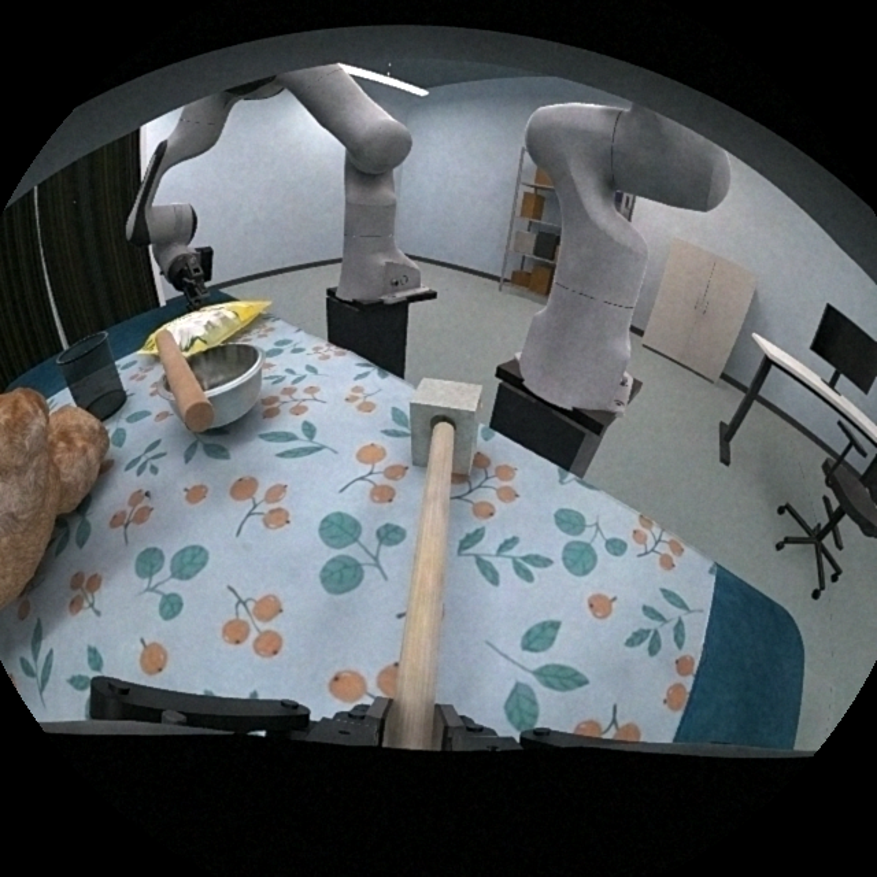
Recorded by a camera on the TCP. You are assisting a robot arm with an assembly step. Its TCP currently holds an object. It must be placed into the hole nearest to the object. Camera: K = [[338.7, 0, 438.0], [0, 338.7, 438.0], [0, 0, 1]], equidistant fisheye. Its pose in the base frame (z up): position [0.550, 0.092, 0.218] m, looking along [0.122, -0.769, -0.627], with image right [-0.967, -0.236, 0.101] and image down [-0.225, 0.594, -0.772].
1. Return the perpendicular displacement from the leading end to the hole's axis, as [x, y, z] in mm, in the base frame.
[2.2, 0.0, 0.3]
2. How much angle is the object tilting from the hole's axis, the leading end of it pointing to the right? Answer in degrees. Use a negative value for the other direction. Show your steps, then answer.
Leading end at (443, 430)
50 mm back along its center line: (439, 470)
If it were straight, that would be at (427, 472)
The difference has a component of 10.3 px to the right
At about 1.45 px/mm, that's 10.3 / 1.45 = 7.1 mm
Its tail end leans asin(7.1 / 50) = 8° that way, so its leading end points to the left
Final answer: -8
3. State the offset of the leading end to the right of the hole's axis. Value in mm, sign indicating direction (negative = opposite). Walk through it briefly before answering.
Leading end at (443, 430), hole at (442, 425)
Gap along the axis ≈ 5.6 mm
Pushed straight in, it lands at (445, 426)
Its miss has a component of 2.6 px to the right
Scale that way ≈ 1.22 px/mm
Offset = 2.6 / 1.22 = 2.1 mm
Final answer: 2.1
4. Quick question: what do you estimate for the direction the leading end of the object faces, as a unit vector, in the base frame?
[0.16, -0.98, -0.08]
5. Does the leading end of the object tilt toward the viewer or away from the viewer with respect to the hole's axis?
away
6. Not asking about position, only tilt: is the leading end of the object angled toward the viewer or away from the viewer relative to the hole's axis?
away
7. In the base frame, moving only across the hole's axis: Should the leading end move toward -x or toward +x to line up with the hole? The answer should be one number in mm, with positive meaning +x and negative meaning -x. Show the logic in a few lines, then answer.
Move to the right ≈ -2.2 mm, along [-0.98, 0.00, -0.19]
Move away from the viewer ≈ 0.1 mm, along [0.19, 0.00, -0.98]
x: -2.2 × -0.98 + 0.1 × 0.19 = 2.2 mm
Final answer: 2.2
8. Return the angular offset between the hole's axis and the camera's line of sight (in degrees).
37
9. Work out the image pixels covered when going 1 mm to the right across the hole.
1.2
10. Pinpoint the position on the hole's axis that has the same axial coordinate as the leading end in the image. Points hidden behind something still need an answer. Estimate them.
(441, 429)
